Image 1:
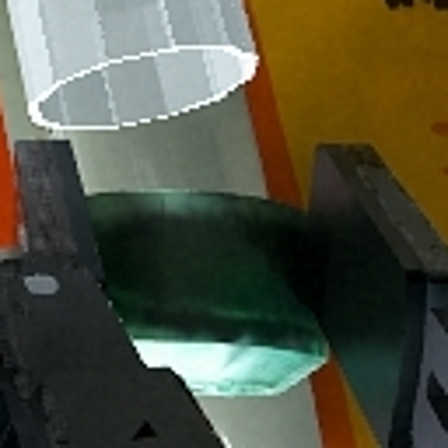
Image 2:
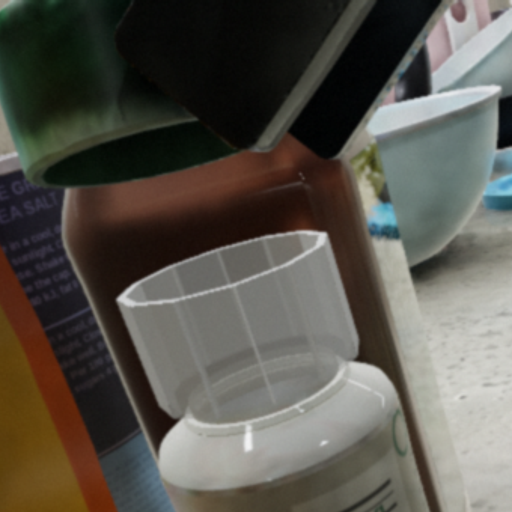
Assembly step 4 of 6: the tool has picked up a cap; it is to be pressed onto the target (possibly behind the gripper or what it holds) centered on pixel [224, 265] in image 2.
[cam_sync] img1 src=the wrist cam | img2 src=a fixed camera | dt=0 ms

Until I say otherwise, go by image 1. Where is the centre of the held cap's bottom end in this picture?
[173, 217]

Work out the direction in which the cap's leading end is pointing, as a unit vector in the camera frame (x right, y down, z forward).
[0.04, -0.94, 0.33]

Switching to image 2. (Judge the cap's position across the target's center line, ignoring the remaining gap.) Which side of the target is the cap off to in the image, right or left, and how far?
Left, 2.6 mm

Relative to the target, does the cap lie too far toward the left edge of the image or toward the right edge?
It lies too far toward the left edge.

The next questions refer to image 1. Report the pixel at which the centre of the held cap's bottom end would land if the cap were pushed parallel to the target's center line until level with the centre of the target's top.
[143, 95]

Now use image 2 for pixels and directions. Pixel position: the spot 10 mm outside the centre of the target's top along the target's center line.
[203, 202]

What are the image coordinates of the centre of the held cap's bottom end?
[166, 154]

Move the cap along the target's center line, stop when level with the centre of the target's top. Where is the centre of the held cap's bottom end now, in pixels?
[208, 269]

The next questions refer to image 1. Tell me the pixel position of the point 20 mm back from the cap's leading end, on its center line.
[174, 365]

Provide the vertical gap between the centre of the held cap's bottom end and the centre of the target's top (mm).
18.2 mm

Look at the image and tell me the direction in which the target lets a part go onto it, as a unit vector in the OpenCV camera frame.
[-0.18, -0.91, 0.37]

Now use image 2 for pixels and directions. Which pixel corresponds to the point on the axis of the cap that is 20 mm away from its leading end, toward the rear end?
[123, 18]

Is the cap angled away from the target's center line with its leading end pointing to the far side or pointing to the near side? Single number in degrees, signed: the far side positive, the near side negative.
-13

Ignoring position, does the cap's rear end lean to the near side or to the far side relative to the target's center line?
far side

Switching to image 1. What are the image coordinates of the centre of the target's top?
[141, 90]

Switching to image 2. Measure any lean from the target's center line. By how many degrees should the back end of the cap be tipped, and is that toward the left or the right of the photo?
2°, toward the left.

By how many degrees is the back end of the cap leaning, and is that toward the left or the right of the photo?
2°, toward the right.
